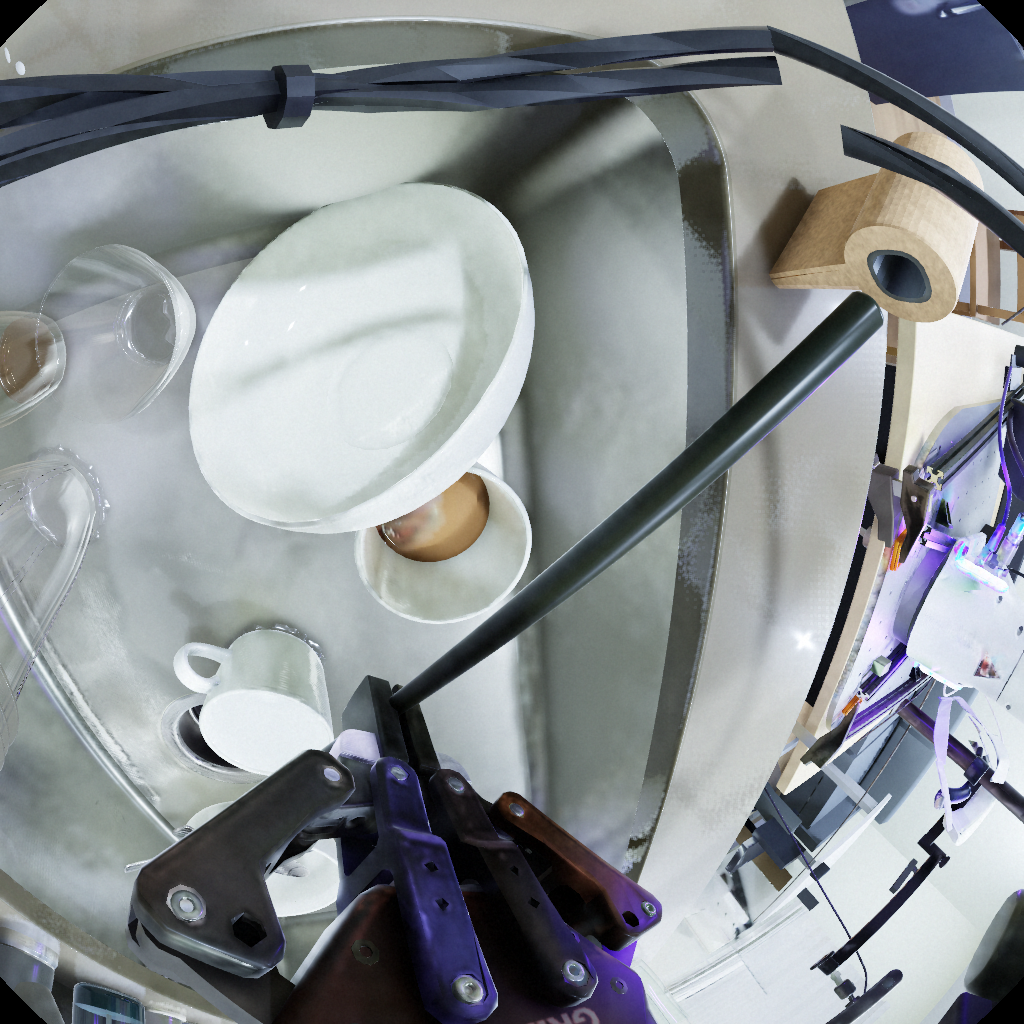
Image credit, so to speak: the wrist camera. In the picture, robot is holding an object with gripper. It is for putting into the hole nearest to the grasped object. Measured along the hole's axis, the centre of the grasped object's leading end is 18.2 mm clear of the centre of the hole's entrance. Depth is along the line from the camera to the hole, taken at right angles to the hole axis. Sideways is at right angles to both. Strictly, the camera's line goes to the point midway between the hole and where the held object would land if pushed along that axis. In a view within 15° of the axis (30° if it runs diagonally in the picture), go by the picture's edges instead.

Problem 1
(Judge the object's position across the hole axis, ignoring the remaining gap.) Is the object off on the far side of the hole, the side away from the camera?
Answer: No

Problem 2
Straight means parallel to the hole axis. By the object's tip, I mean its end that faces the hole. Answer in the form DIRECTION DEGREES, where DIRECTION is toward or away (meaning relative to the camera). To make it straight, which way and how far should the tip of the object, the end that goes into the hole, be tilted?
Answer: away 13.3

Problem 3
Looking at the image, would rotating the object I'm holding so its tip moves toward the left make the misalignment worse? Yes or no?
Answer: No

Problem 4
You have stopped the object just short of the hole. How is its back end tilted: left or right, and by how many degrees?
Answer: Left, 17.3°

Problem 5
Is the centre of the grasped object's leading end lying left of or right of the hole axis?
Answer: Left

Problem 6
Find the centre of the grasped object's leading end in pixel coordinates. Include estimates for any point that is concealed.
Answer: (871, 304)

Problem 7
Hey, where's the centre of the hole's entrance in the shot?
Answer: (899, 276)

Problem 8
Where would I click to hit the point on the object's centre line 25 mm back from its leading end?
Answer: (787, 385)

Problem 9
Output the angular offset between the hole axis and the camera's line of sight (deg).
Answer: 47.4°

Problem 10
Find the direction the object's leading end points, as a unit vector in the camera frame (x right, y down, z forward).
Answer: [0.66, -0.62, -0.43]

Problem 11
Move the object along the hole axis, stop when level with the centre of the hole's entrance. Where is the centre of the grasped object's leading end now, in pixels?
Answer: (896, 247)
